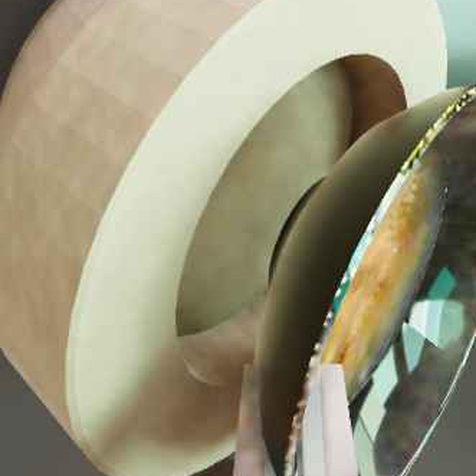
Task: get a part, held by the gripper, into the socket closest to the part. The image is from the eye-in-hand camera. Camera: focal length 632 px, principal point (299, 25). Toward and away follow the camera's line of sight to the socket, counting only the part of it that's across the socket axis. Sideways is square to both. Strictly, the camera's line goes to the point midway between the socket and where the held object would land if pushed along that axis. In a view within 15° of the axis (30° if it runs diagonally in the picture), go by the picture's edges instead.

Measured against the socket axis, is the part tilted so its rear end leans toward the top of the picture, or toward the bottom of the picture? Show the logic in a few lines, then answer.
Leading end at (314, 240)
20 mm back along its center line: (400, 288)
If it were straight, that would be at (397, 294)
The difference has a component of 6.5 px toward the top of the picture
At about 5.59 px/mm, that's 6.5 / 5.59 = 1.2 mm
Its rear end leans asin(1.2 / 20) = 3° that way, so its leading end points toward the bottom of the picture
Answer: Up
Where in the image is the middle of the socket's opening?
(312, 218)
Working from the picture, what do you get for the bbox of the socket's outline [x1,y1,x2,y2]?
[175, 53, 407, 385]
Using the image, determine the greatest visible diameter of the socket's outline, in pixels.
369
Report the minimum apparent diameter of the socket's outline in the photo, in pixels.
166
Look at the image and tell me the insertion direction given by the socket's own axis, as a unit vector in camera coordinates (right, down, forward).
[-0.76, -0.30, 0.58]
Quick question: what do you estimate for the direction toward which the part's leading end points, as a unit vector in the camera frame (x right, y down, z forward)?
[-0.78, -0.25, 0.57]
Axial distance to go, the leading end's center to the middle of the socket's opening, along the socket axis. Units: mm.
2.4 mm
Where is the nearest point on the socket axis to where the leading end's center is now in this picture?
(322, 224)
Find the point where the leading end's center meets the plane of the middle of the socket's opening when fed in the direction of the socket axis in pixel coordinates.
(305, 234)
